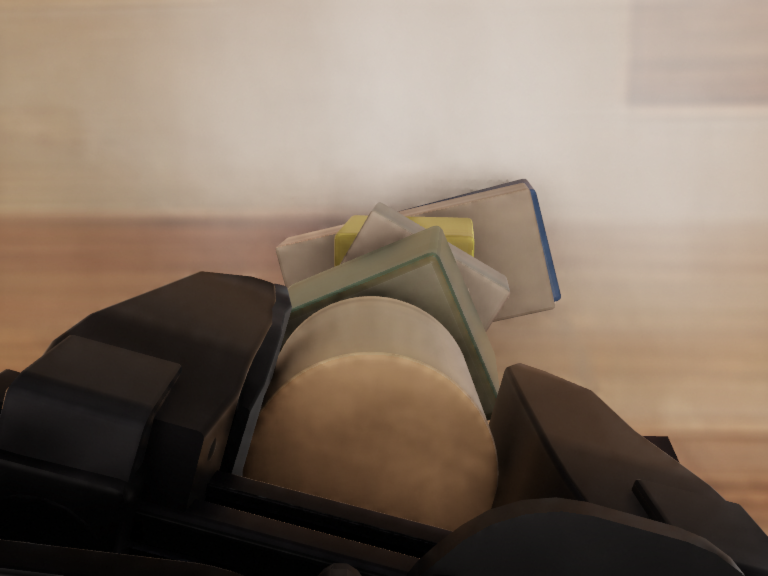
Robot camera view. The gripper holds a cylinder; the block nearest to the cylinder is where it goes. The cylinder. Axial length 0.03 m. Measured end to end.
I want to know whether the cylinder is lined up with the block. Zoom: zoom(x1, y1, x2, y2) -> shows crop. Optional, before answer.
zoom(180, 106, 650, 576)
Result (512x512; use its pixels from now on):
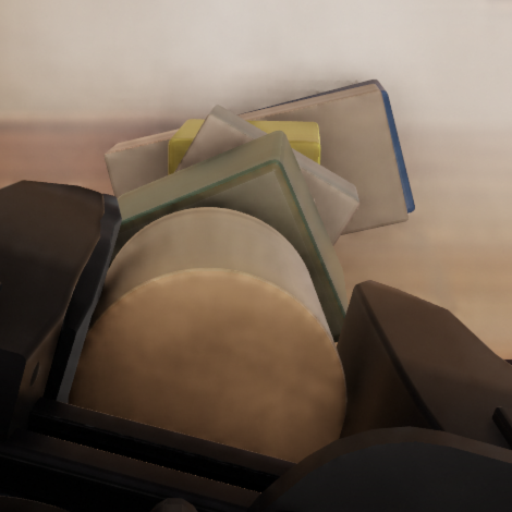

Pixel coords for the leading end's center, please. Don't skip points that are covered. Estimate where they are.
(208, 311)

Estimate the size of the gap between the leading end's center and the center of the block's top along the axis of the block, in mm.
8.6 mm

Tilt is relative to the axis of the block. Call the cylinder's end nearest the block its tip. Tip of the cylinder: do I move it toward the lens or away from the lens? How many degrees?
Toward the lens, 2°

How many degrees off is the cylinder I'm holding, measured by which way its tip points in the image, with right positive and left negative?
-5°

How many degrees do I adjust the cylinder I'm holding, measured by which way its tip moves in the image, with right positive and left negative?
5°

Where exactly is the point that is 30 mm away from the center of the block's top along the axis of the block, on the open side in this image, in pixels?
(191, 371)

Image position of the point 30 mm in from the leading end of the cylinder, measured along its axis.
(207, 403)

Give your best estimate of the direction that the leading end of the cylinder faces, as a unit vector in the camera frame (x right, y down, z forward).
[-0.01, -0.19, 0.98]

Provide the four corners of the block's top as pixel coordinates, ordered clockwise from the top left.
(75, 240), (278, 157), (355, 338), (155, 413)

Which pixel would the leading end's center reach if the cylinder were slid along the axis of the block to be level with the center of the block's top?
(214, 292)

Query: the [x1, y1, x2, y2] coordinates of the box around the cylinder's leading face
[100, 206, 315, 413]

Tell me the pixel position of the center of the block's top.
(215, 289)

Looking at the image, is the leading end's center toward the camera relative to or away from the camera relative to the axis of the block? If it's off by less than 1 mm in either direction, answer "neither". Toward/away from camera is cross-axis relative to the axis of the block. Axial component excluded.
neither
